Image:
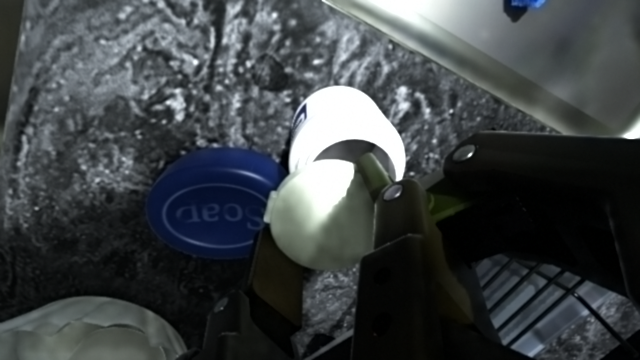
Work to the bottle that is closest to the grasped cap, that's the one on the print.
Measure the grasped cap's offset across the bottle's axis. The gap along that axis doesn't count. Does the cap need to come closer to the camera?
Yes.
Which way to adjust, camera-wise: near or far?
Near.
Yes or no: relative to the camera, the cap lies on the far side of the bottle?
Yes
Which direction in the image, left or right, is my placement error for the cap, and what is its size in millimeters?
Left, 11.0 mm
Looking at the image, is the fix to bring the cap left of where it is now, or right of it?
The fix is to bring it right.
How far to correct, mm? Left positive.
-11.0 mm
